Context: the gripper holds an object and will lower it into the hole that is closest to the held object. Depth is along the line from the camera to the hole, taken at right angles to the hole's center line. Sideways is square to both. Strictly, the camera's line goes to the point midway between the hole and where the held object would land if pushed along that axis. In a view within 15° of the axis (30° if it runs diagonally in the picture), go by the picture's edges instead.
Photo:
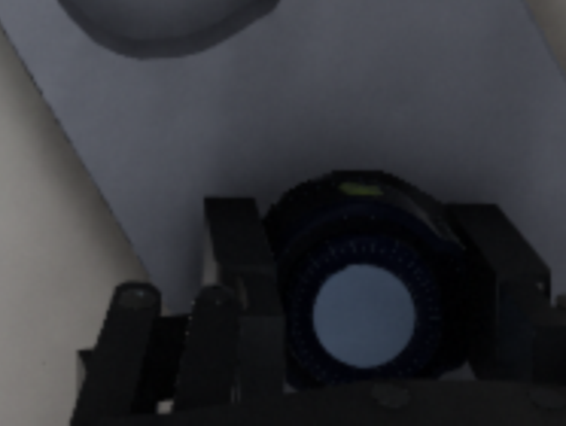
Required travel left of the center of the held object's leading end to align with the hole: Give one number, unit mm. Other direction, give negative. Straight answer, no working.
-0.9
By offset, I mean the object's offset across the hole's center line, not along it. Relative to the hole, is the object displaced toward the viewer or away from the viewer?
Toward the viewer
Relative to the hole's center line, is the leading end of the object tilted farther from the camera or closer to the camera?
Farther
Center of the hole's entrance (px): (359, 279)
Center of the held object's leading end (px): (351, 275)
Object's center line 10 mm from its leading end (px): (367, 308)
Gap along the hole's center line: 3.3 mm
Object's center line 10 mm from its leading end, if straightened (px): (367, 318)
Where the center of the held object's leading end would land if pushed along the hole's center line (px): (346, 262)
